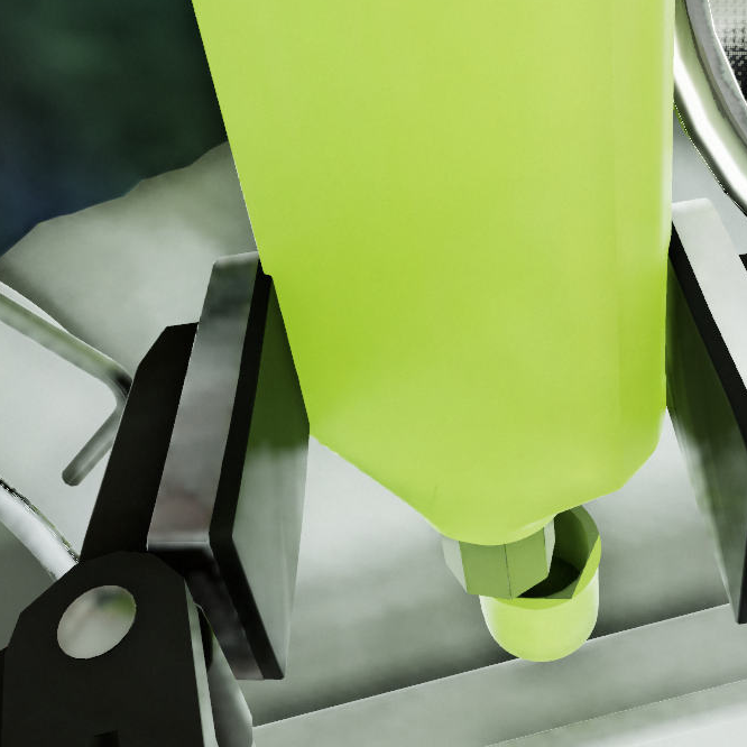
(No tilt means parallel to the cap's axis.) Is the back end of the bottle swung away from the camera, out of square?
Yes

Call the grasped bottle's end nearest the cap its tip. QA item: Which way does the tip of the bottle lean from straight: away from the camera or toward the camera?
The tip leans 4.5° toward the camera.

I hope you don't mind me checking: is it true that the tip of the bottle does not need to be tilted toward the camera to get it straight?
Yes

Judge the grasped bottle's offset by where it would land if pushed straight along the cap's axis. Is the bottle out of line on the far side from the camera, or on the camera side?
On the camera side, 8.5 mm.

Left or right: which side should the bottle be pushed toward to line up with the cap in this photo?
right
